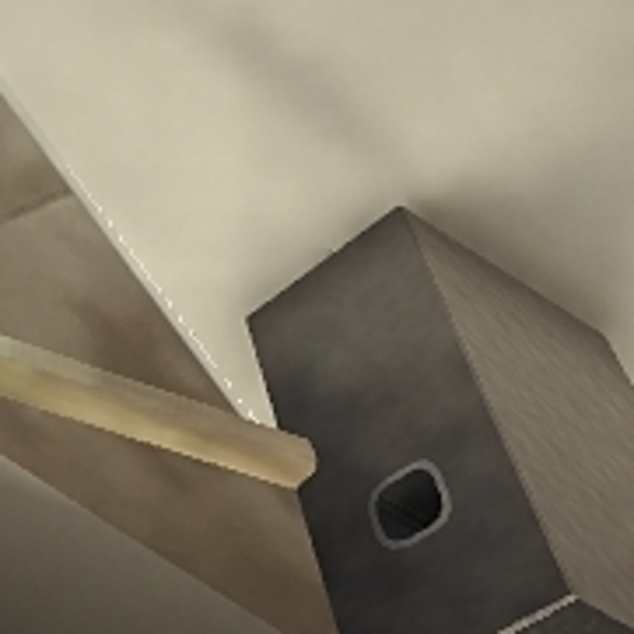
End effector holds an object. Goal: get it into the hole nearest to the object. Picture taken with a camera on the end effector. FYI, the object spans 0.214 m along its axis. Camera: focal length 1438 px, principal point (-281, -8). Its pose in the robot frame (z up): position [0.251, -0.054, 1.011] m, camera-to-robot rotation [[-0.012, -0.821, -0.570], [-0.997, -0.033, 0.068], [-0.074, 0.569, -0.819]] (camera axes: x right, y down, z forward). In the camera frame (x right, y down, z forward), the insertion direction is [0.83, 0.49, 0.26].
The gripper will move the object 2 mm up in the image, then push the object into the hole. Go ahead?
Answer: No. Swing the object's back end 8.1° up in the image and 2.4° farther from the camera, pivoting on its leading end. Then make that move, and slide it straight in.
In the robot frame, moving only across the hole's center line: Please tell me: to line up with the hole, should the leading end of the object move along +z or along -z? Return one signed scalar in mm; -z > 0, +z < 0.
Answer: 1
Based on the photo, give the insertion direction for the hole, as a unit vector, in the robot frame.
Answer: [-0.56, -0.83, 0.00]
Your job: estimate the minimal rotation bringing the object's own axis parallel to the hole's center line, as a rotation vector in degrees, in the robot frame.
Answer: [-6, 4, -5]
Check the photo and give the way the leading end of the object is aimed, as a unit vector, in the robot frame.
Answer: [-0.48, -0.87, -0.12]
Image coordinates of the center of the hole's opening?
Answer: (408, 505)
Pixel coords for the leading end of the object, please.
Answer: (296, 462)
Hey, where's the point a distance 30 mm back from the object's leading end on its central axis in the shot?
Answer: (75, 387)
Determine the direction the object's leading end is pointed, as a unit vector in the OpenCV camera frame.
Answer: [0.88, 0.36, 0.31]
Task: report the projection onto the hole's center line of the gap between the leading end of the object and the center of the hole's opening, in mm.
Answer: 16 mm
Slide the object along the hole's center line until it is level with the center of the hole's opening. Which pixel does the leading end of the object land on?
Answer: (403, 522)
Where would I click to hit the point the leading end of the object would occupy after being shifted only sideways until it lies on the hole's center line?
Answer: (302, 445)
